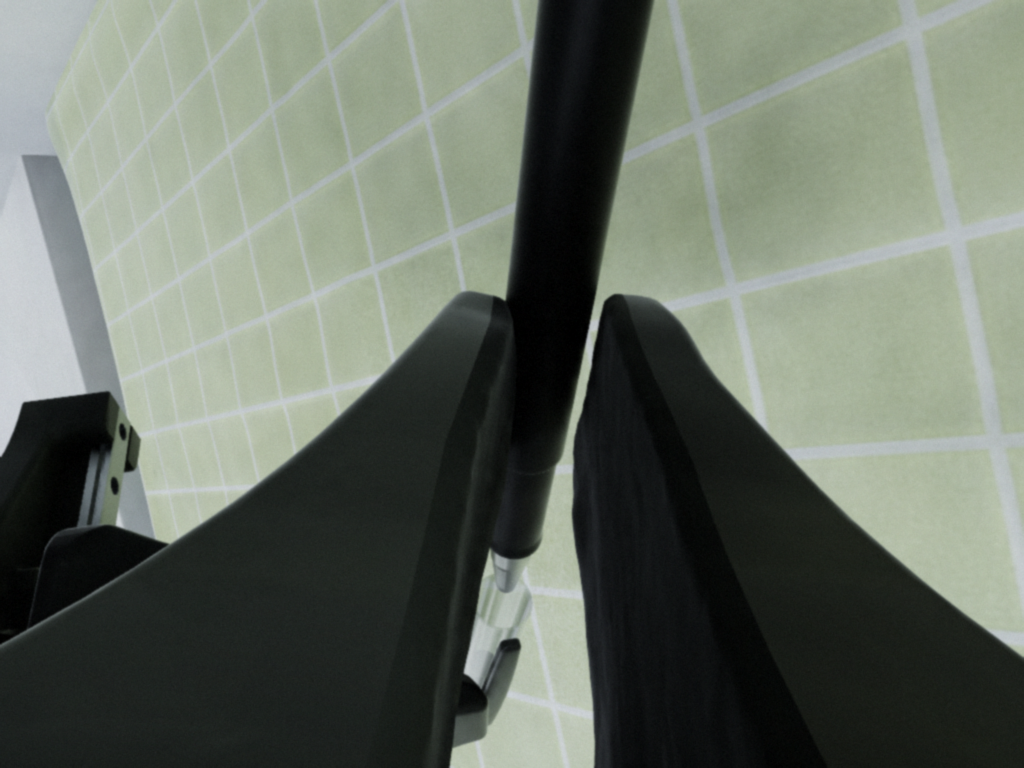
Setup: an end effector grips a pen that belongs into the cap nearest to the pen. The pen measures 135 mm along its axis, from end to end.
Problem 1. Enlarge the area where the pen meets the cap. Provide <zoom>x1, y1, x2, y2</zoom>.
<zoom>380, 440, 580, 640</zoom>
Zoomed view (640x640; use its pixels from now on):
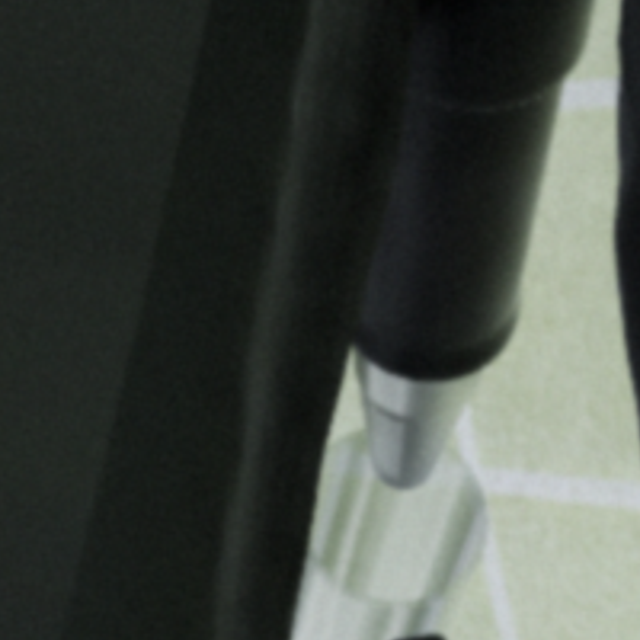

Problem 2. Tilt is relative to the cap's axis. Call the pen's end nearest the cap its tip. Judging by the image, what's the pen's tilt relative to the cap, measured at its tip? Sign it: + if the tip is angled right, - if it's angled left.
4°

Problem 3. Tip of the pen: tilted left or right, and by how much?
Right by 4°
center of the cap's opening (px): (393,514)

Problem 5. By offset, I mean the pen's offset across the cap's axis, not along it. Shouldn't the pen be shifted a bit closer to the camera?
Yes

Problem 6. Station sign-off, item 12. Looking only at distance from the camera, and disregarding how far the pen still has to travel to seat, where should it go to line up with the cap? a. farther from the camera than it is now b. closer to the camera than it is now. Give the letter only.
b
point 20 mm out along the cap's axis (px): (453,323)
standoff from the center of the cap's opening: 1.5 mm
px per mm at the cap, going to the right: 19.8
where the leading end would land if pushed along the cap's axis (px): (398,476)
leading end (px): (402,463)
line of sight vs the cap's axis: 25°

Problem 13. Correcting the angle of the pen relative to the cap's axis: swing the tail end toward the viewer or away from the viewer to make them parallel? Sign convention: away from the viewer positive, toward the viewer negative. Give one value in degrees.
-1

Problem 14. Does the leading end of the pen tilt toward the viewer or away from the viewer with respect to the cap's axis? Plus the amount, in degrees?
toward, 1°
